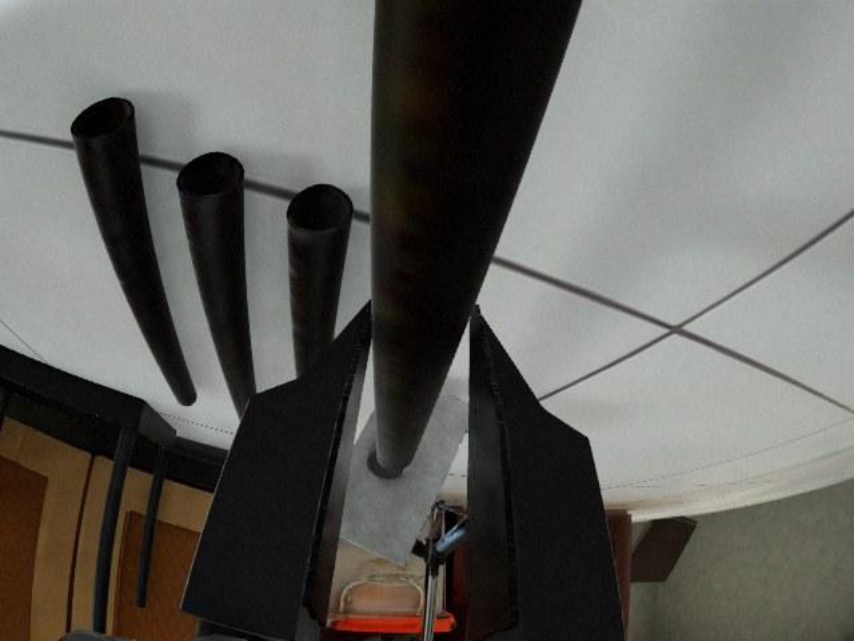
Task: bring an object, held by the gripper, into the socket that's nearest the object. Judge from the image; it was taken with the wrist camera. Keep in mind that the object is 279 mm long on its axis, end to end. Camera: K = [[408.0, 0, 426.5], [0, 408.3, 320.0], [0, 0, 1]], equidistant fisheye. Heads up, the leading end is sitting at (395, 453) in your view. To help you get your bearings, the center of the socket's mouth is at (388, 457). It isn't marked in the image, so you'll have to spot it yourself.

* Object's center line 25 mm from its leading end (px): (396, 442)
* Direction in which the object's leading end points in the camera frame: [-0.10, 0.49, 0.87]

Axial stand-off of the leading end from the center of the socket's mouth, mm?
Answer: Can't tell exactly from nearly end-on: probably 0 to 11 mm. A side view would settle it.
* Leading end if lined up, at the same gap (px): (389, 456)
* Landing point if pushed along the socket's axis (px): (394, 454)

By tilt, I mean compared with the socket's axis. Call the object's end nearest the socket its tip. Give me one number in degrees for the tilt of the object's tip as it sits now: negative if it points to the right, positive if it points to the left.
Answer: -3°

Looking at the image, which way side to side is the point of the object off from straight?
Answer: Right

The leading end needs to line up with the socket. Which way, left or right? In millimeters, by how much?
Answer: 3 mm left

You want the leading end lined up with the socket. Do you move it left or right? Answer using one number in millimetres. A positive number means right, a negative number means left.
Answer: -3

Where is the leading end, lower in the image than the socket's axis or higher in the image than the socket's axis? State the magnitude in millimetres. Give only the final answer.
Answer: 2 mm higher

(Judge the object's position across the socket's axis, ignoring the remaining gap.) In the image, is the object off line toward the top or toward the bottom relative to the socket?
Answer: Toward the top

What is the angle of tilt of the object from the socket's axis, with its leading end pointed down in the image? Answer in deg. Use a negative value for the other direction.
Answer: 1

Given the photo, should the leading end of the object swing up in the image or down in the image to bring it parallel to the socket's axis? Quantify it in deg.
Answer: 1 degree up
